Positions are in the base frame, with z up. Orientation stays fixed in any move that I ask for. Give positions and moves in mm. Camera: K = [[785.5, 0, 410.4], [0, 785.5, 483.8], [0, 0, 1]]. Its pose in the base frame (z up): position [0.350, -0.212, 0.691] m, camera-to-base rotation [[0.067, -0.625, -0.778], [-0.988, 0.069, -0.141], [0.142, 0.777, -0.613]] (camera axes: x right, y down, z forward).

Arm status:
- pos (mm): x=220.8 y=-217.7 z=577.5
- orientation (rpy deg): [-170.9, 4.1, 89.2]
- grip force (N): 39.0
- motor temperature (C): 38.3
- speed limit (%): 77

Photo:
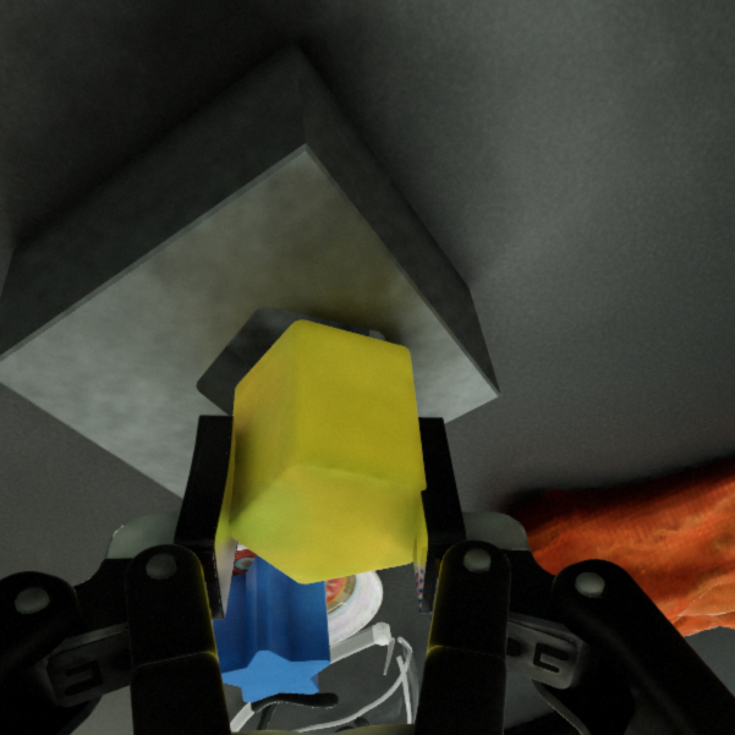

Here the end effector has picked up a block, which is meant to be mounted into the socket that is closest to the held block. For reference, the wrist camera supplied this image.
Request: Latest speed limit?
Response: 77%

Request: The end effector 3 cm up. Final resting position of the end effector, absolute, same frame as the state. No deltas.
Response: x=220.8 y=-217.7 z=607.5
